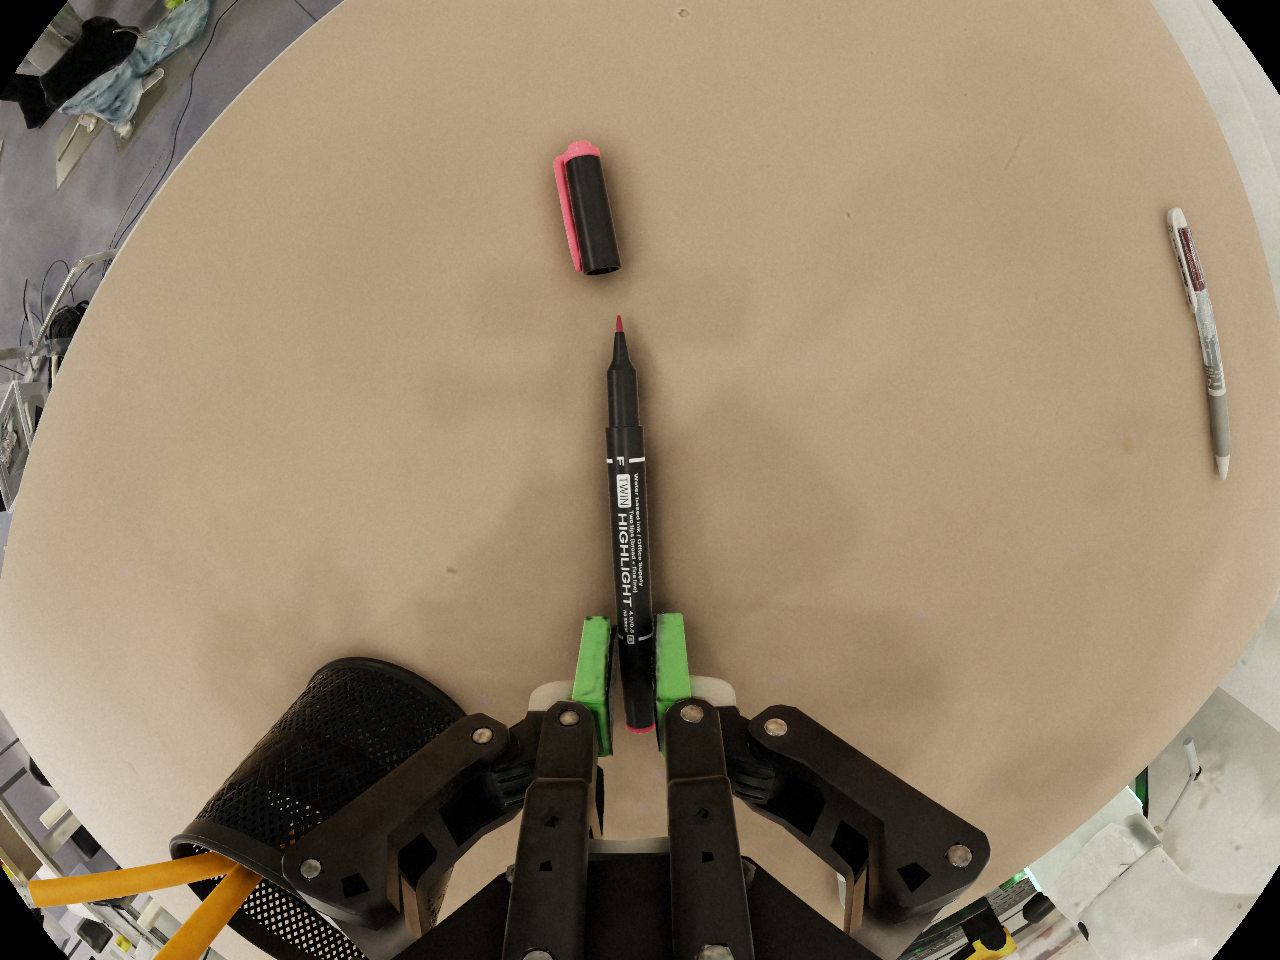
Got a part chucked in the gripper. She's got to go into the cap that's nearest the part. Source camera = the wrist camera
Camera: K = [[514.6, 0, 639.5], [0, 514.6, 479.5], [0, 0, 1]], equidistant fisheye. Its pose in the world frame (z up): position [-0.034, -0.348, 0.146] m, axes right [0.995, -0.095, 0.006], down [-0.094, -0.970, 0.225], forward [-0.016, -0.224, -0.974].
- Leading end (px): (618, 314)
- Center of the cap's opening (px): (602, 270)
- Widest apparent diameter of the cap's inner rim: 32 px
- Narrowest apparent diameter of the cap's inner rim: 6 px
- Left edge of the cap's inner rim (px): (586, 274)
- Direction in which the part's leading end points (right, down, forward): [-0.05, -0.99, -0.12]
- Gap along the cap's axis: 1.3 cm
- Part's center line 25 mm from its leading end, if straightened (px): (634, 402)
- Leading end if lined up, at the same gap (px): (610, 315)
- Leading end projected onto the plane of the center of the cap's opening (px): (610, 271)
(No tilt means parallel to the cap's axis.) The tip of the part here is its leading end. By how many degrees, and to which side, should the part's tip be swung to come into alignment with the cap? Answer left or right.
7.5 degrees, left
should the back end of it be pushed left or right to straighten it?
right
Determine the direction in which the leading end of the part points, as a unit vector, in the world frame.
[0.05, 0.99, -0.11]
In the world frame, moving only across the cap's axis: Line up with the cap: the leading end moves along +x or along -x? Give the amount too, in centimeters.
0.2 cm -x
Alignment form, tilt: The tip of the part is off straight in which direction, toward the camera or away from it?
The tip is off straight by 6.1° away from the camera.
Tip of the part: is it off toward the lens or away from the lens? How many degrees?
Away from the lens, 6.1°
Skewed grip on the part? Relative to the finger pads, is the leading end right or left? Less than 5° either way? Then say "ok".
ok
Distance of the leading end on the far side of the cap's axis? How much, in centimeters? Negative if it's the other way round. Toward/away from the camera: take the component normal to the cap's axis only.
0.3
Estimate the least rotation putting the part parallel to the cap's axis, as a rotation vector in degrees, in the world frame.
[6, 1, 7]
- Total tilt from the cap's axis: 9.7°
